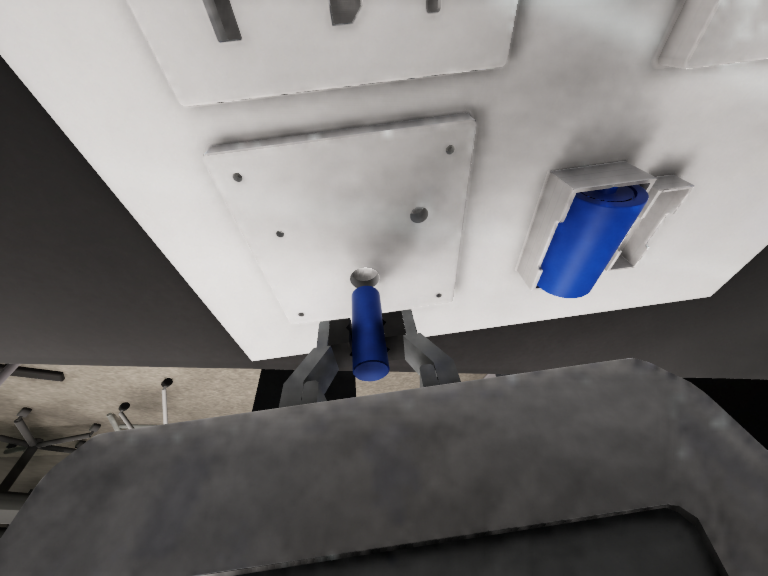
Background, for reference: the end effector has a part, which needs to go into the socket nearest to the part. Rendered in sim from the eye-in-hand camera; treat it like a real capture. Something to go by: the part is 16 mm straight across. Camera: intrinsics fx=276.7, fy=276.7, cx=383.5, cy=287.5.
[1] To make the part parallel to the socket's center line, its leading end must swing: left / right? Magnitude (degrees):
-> 0°
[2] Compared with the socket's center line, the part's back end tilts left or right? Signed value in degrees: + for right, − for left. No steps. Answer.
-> 0
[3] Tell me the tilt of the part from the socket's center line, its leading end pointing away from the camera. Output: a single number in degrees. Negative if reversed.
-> 4
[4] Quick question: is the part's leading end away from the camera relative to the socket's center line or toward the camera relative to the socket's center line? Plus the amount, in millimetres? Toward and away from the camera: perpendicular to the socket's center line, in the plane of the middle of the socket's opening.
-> 2.1 mm away
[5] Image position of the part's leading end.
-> [365, 295]
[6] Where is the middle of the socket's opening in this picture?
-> [364, 278]
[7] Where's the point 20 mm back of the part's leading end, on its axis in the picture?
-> [367, 322]
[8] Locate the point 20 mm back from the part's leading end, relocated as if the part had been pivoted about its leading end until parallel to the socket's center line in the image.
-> [368, 323]
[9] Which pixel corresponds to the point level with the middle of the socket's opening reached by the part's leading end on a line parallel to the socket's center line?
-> [364, 281]
